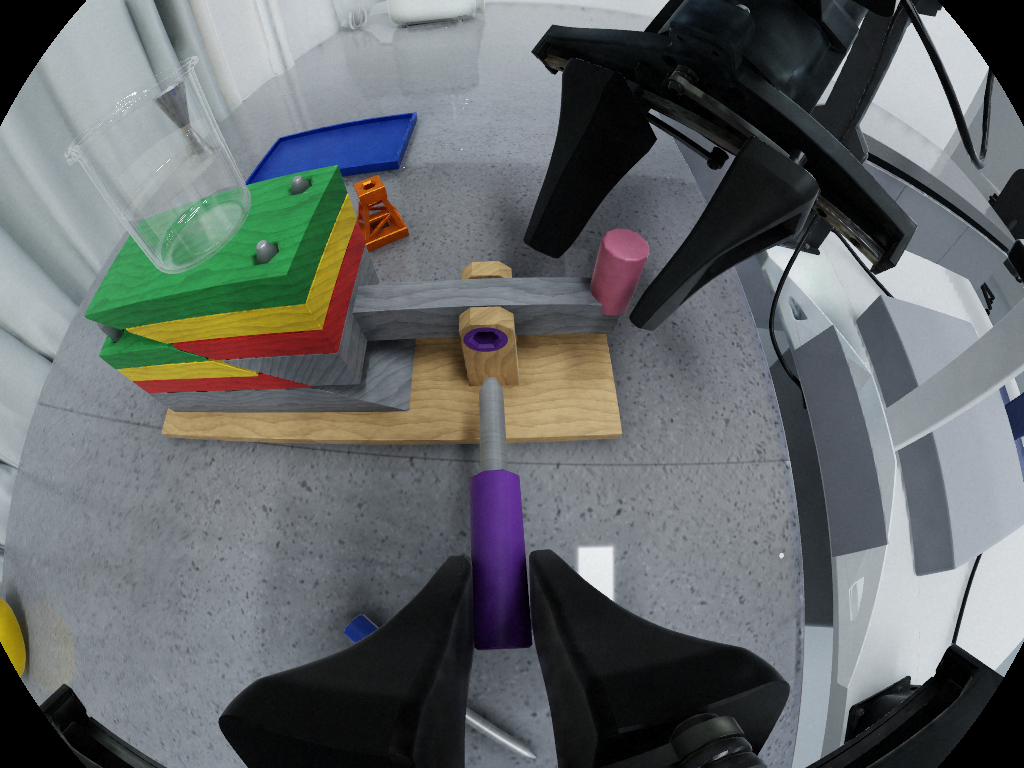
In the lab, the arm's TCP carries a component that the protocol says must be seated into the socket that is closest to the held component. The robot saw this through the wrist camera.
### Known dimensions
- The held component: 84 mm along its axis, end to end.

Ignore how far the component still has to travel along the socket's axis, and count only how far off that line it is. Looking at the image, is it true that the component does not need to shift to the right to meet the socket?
Yes
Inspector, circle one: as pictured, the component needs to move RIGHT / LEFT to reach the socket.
Left
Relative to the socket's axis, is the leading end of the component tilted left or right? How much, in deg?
1° left
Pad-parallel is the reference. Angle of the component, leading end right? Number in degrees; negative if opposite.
0
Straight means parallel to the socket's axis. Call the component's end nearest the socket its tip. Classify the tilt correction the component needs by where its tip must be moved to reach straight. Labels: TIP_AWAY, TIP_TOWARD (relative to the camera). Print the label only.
TIP_TOWARD
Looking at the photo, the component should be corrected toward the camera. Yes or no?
No
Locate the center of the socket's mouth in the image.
(485, 339)
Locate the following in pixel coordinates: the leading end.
(490, 380)
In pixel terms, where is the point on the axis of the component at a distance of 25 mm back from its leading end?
(493, 445)
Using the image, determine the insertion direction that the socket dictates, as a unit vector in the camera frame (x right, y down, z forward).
[-0.03, -0.89, 0.45]
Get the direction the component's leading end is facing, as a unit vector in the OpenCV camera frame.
[-0.06, -0.79, 0.61]
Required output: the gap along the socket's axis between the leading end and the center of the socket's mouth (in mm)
22
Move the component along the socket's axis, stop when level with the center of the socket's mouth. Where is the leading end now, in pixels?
(490, 327)
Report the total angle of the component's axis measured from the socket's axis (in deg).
11
